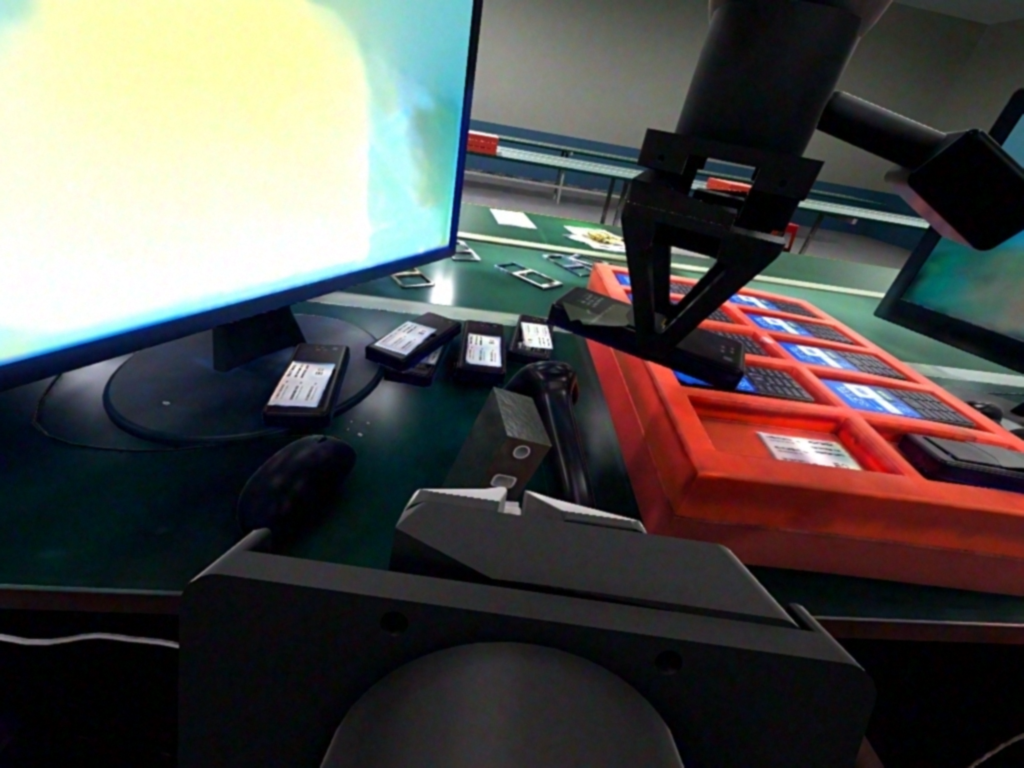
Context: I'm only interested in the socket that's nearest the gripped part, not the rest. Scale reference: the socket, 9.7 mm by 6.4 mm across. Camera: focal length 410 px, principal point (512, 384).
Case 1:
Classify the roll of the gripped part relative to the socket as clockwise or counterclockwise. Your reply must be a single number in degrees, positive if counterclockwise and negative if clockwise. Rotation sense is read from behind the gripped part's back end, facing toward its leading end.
22
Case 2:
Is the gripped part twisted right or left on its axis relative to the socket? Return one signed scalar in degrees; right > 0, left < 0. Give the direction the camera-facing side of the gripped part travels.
-22
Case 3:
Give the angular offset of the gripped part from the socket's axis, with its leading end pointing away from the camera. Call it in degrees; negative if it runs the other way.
18
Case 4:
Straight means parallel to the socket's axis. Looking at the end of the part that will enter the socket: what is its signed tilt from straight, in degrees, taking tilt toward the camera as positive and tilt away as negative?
-18°
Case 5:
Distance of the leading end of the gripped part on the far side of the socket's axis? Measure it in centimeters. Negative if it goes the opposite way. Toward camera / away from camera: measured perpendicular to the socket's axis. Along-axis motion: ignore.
-0.63
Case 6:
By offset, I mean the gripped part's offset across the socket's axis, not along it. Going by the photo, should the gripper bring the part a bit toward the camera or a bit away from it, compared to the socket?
A bit away from the camera, 6.3 mm.
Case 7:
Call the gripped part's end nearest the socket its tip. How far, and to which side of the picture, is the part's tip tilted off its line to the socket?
10° to the right
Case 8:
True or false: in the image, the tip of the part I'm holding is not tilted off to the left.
True
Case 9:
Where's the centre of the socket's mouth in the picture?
(503, 481)
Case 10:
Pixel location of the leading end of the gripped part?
(510, 502)
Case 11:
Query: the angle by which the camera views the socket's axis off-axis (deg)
49
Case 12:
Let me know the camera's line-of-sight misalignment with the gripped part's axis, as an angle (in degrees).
35
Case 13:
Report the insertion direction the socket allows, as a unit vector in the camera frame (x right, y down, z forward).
[-0.20, -0.55, 0.81]
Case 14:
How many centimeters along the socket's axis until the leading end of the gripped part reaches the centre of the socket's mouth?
1.82 cm
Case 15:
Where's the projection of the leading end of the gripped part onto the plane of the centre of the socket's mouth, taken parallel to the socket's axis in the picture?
(503, 472)
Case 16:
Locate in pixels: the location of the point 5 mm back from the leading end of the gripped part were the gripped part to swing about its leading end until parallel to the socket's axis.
(513, 512)
